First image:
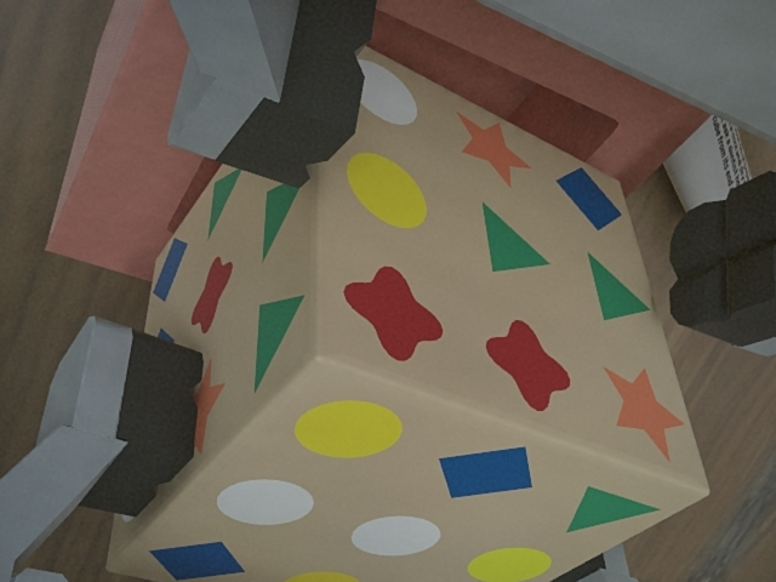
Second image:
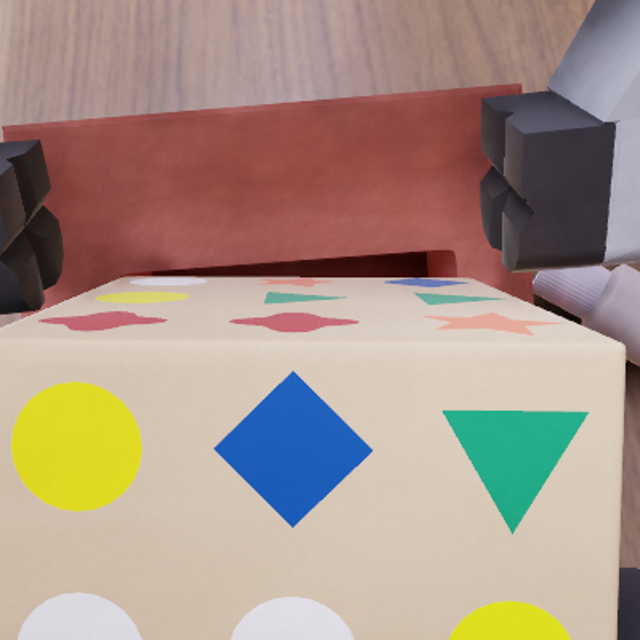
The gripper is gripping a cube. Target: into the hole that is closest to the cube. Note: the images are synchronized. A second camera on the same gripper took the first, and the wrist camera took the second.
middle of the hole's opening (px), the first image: (382, 179)
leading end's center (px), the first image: (380, 220)
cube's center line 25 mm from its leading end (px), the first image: (386, 339)
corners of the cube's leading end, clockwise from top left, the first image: (320, 17), (621, 179), (420, 356), (154, 258)
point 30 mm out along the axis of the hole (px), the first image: (390, 315)
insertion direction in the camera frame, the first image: [-0.04, -0.77, 0.64]
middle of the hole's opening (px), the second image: (297, 427)
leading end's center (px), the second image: (295, 449)
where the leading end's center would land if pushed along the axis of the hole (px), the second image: (295, 432)
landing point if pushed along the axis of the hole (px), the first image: (378, 181)
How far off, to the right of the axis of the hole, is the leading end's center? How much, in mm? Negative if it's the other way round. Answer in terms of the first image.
-1
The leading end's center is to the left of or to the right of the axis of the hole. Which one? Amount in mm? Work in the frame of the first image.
1 mm left
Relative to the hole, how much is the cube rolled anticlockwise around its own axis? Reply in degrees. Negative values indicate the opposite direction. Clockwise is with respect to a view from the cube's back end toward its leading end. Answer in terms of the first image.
-4
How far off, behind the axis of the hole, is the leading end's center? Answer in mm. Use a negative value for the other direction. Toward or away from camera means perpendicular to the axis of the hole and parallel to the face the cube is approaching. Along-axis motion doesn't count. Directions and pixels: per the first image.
0
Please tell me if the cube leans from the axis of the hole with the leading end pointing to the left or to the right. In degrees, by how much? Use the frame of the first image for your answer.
0 deg
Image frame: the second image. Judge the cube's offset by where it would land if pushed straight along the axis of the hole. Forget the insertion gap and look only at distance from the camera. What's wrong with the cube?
Too far from the camera.
